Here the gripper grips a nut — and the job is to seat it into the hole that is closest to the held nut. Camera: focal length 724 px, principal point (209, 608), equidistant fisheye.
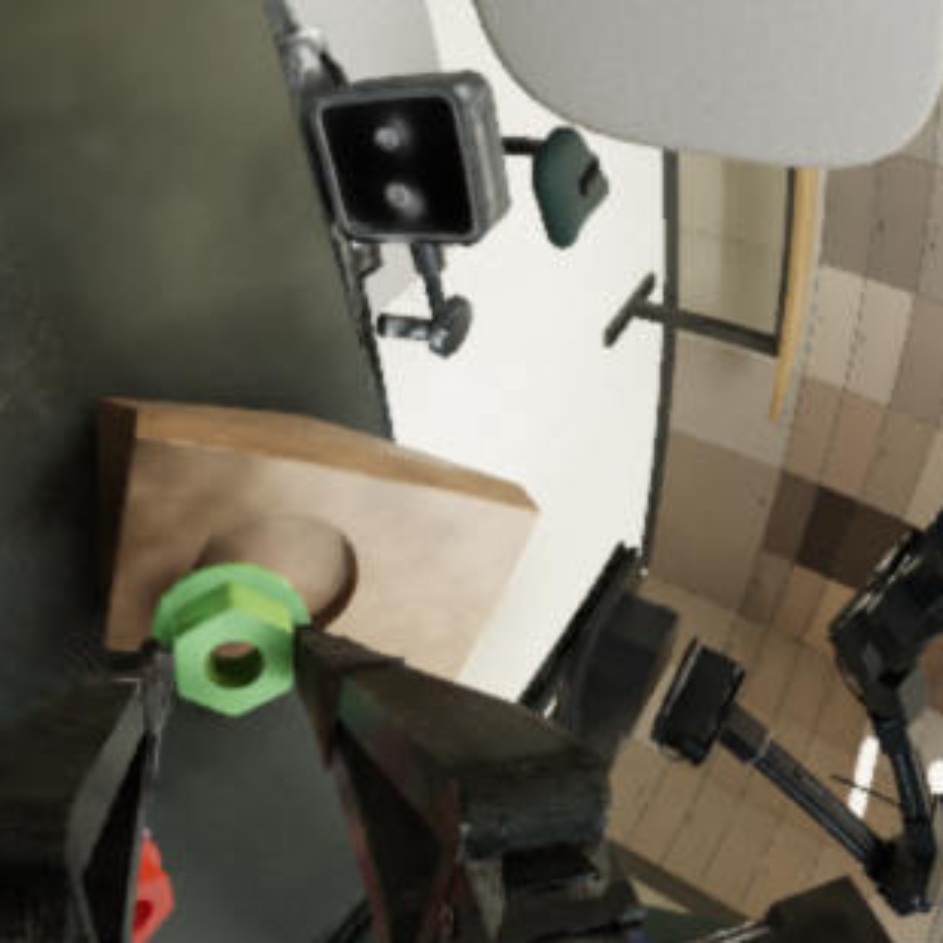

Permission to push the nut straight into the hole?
No. Tilt the nut's rear end 6 degrees away from the camera, pivoting on its leading end. Move the nut 11.7 mm right. Then slide it straight in.
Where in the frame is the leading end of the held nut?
(230, 630)
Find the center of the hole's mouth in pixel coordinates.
(275, 581)
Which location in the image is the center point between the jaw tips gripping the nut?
(232, 645)
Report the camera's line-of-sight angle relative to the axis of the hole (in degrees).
37 degrees
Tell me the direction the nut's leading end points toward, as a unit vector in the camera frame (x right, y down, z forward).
[-0.04, -0.52, 0.85]
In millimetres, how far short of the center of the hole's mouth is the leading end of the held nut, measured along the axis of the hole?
16.0 mm
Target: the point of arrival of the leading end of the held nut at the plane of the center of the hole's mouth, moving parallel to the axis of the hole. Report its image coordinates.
(226, 586)
